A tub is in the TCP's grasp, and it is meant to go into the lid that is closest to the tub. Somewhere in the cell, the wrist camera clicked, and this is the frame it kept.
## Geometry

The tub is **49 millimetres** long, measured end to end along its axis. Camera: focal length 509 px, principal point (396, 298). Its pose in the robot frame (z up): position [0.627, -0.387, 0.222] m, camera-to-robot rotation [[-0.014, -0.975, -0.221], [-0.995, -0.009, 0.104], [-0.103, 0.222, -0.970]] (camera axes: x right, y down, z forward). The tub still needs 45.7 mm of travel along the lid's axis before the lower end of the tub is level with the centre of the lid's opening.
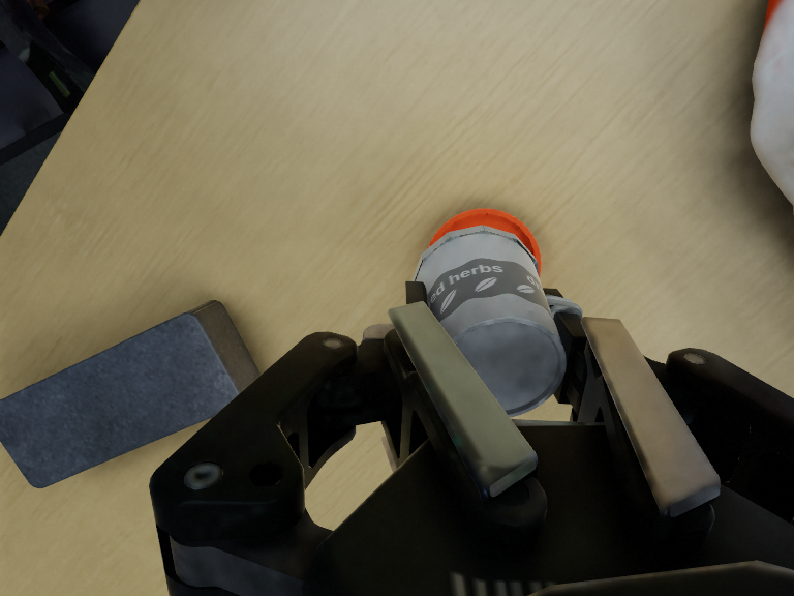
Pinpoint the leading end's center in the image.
(474, 283)
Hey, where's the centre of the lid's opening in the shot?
(482, 266)
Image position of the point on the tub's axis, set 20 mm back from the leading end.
(483, 314)
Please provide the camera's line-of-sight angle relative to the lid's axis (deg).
10
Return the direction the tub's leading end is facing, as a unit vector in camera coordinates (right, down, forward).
[-0.02, -0.52, 0.85]
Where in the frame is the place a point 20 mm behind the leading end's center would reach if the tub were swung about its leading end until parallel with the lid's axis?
(477, 295)
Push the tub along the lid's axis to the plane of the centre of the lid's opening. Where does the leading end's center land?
(469, 263)
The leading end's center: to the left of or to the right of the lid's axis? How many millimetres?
5.6 mm left
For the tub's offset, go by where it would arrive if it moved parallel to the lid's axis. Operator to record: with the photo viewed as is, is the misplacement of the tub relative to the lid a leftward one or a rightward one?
Leftward
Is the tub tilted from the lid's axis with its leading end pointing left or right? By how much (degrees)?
7° left
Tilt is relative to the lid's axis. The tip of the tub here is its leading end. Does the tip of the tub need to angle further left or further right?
Further right
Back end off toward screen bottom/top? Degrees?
Toward screen bottom, 19°
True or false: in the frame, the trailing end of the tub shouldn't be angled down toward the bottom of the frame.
True
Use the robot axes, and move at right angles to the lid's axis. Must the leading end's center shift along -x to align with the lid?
yes
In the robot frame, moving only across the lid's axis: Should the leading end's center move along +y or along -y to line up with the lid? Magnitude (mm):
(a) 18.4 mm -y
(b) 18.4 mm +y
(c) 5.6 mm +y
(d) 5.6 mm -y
d
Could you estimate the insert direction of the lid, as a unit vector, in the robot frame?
[0.00, 0.00, -1.00]
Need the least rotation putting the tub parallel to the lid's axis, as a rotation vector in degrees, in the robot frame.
[-7, 19, 0]
